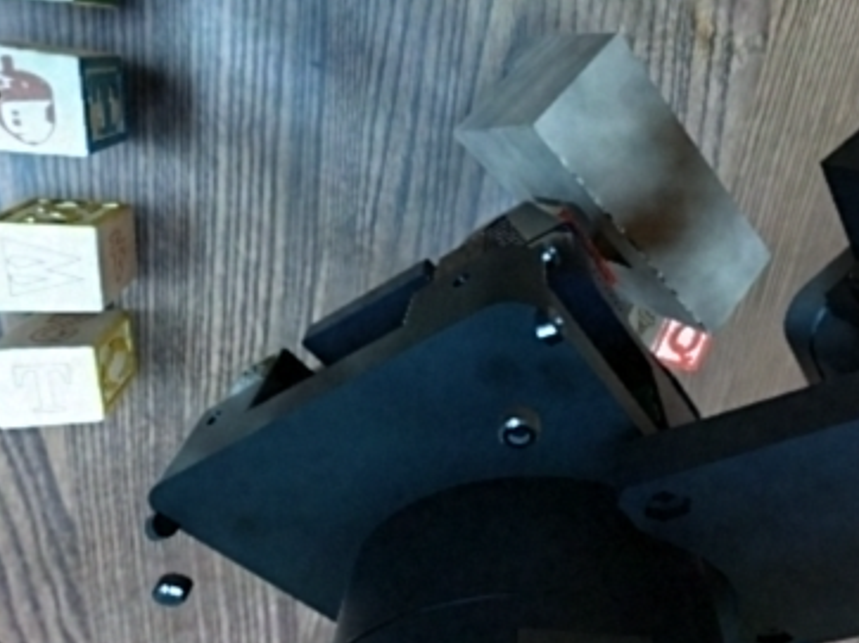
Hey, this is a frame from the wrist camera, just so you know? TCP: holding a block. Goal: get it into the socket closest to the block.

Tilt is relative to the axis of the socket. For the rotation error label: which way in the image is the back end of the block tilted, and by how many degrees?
Left, 7.5°

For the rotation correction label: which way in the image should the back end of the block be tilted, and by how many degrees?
Right, 7.5°
